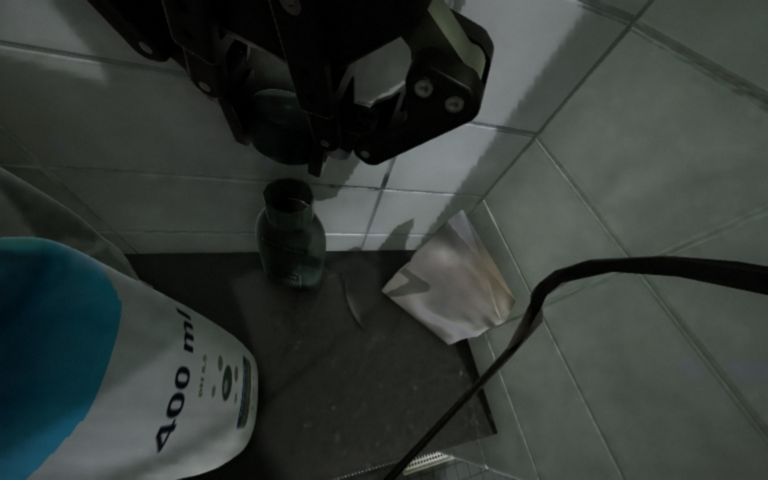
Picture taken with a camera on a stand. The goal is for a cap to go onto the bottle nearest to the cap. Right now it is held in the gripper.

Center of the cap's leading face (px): (285, 144)
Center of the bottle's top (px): (289, 195)
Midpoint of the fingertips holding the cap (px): (286, 149)
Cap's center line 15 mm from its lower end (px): (287, 123)
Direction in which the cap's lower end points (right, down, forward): [-0.40, 0.51, 0.76]
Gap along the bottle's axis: 32 mm
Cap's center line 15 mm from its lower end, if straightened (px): (283, 121)
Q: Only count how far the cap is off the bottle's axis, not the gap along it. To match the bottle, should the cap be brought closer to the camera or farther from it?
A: Closer
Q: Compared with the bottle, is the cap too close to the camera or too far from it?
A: Too far
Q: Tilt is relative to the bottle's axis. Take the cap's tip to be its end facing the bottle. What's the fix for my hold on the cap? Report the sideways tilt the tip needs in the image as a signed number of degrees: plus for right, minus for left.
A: 8.4°
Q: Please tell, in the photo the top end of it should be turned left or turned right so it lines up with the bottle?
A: left
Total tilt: 8.8 deg
